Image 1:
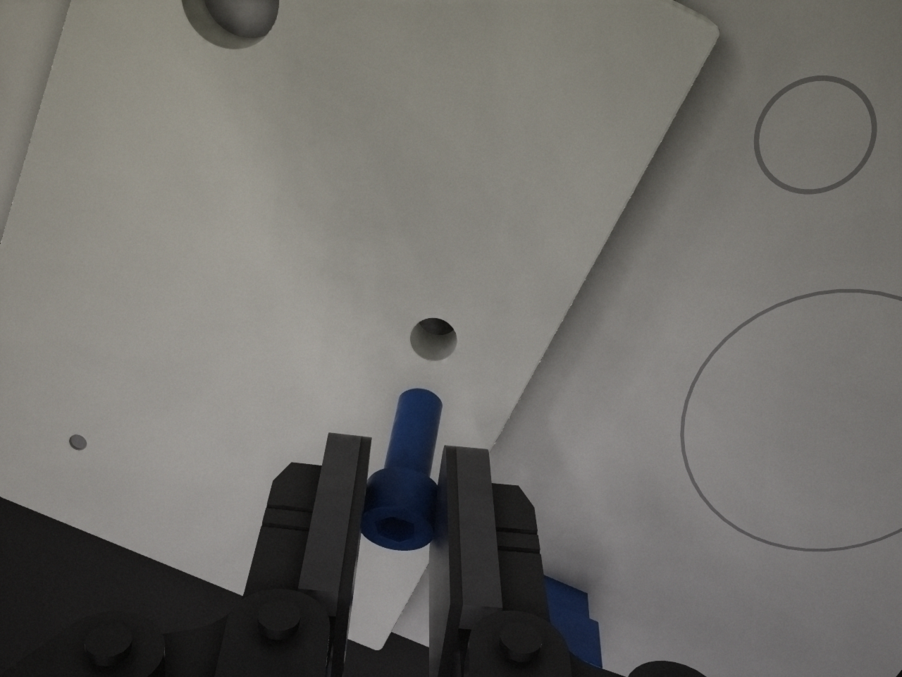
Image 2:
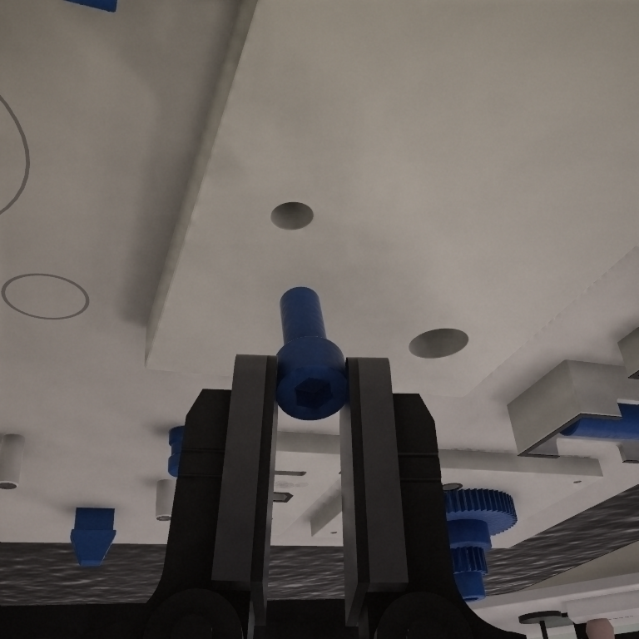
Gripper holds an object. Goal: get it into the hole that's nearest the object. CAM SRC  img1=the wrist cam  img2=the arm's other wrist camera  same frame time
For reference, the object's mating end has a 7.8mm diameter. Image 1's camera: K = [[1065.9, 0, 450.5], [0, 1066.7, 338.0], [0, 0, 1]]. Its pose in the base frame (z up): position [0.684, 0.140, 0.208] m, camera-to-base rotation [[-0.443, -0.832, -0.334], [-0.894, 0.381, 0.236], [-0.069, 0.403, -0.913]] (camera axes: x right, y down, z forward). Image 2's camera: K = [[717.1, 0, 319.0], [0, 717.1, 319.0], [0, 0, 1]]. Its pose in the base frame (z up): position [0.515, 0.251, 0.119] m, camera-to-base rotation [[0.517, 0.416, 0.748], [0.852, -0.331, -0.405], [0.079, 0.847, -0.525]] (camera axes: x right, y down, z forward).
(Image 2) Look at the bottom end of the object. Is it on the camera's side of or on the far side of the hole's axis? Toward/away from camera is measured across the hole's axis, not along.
camera's side
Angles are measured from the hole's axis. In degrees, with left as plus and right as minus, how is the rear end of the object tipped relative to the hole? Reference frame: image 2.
-2°
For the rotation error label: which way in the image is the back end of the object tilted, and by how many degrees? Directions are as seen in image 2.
Right, 2°
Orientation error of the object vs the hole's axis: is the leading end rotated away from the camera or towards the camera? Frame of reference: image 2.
away
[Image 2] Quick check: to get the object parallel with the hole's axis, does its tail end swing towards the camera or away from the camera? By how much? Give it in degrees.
away, 22°
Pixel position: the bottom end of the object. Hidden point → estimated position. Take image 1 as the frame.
(420, 401)
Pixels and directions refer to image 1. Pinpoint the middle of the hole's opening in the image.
(433, 339)
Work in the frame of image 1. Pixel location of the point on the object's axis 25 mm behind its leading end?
(397, 520)
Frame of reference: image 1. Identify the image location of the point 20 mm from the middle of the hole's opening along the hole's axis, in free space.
(423, 385)
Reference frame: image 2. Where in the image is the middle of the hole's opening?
(292, 216)
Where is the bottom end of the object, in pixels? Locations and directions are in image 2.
(299, 302)
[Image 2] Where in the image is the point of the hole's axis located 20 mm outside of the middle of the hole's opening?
(298, 295)
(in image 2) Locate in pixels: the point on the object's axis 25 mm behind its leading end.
(312, 387)
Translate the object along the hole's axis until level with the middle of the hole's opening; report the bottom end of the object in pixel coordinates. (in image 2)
(292, 211)
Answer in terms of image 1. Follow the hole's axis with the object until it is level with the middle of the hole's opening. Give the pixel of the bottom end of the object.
(431, 347)
